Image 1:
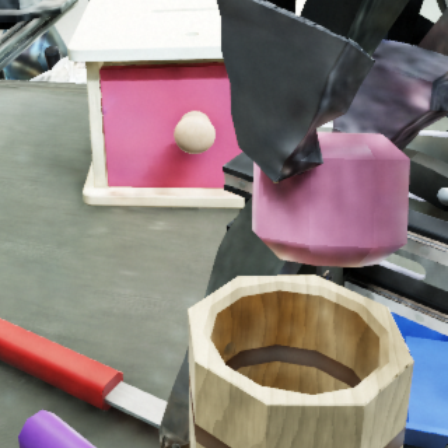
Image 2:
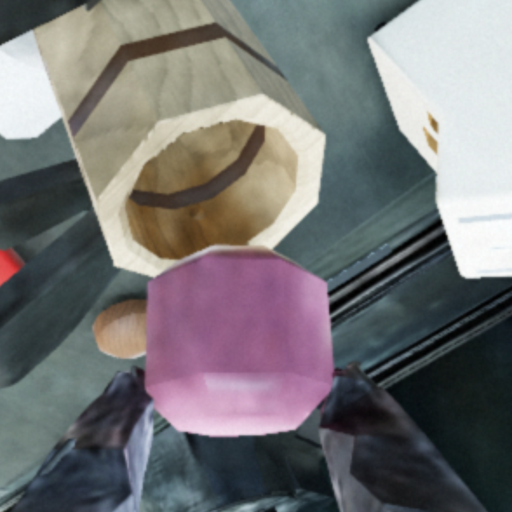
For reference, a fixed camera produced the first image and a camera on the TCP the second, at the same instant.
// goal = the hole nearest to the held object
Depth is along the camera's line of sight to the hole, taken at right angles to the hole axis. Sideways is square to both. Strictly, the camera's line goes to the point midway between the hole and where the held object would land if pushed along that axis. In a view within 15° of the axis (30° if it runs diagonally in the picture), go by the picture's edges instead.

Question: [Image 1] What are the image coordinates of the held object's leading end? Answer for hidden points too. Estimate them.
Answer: [324, 258]
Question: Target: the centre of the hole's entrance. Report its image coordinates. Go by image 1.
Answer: [294, 333]
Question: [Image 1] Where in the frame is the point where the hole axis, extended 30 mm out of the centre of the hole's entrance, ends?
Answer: [300, 208]
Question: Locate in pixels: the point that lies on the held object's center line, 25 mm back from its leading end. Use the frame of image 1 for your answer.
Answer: [328, 132]
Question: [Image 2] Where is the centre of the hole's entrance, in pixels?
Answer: [217, 201]
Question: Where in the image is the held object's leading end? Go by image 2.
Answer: [234, 270]
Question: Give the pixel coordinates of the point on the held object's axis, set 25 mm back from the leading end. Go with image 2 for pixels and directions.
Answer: [238, 425]
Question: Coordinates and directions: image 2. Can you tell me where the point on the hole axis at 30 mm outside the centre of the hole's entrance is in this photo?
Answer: [283, 331]
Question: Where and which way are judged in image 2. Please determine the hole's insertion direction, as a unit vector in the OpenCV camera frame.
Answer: [-0.35, -0.77, 0.53]
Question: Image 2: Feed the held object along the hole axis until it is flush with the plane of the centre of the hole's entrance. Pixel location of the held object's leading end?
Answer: [197, 193]
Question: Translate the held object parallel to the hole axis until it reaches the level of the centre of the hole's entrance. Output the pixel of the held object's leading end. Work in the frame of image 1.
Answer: [320, 333]
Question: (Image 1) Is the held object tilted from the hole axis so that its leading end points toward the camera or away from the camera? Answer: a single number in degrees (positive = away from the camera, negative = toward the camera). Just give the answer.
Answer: -24
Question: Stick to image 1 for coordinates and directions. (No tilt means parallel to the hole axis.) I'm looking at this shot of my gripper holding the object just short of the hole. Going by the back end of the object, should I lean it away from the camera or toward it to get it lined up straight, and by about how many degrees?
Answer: Toward the camera, 24°
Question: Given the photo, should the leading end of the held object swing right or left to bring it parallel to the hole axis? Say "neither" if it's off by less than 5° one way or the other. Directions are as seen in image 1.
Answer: neither
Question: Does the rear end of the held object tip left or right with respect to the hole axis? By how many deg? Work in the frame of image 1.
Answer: Left, 1°
